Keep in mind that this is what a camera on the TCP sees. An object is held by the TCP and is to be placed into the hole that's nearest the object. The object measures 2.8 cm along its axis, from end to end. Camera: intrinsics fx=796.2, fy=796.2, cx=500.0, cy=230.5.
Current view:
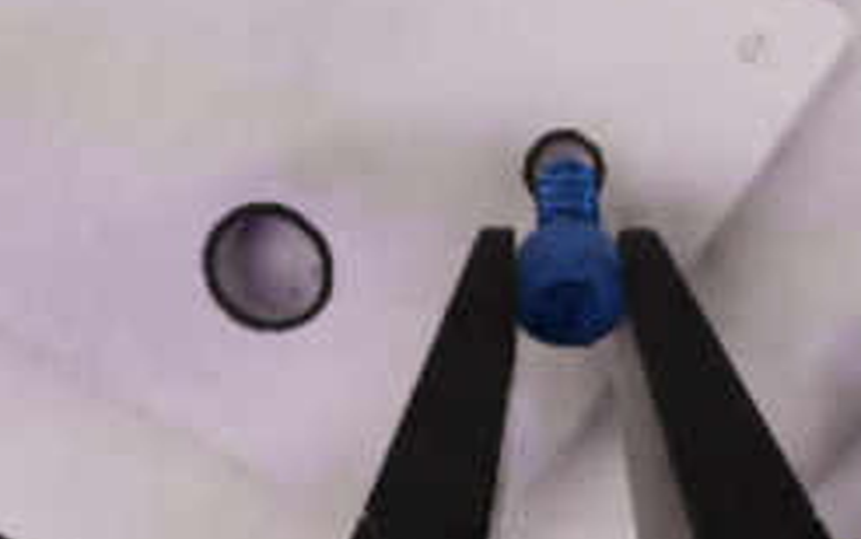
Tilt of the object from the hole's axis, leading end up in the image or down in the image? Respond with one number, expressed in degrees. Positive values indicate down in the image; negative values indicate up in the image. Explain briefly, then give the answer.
Leading end at (566,183)
20 mm back along its center line: (568,264)
If it were straight, that would be at (567,217)
The difference has a component of 48.5 px down in the image
At about 8.27 px/mm, that's 48.5 / 8.27 = 5.9 mm
Its back end leans asin(5.9 / 20) = 17° that way, so its leading end points up in the image
=> -17
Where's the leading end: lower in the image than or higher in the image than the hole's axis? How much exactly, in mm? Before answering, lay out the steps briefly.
Leading end at (566,183), hole at (563,172)
Gap along the axis ≈ 8.0 mm
Pushed straight in, it lands at (566,172)
Its miss has a component of 0.1 px down in the image
Scale that way ≈ 6.62 px/mm
Offset = 0.1 / 6.62 = 0.0 mm
=> 0.0 mm
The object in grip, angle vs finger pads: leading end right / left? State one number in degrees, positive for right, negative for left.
3
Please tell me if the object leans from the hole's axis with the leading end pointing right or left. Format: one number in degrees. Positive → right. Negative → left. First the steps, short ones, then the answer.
Leading end at (566,183)
20 mm back along its center line: (568,264)
If it were straight, that would be at (567,217)
The difference has a component of 2.5 px right
At about 8.62 px/mm, that's 2.5 / 8.62 = 0.3 mm
Its back end leans asin(0.3 / 20) = 1° that way, so its leading end points left
=> -1
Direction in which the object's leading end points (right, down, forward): [0.06, -0.53, 0.85]
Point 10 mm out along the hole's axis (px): (563,185)
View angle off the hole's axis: 11°
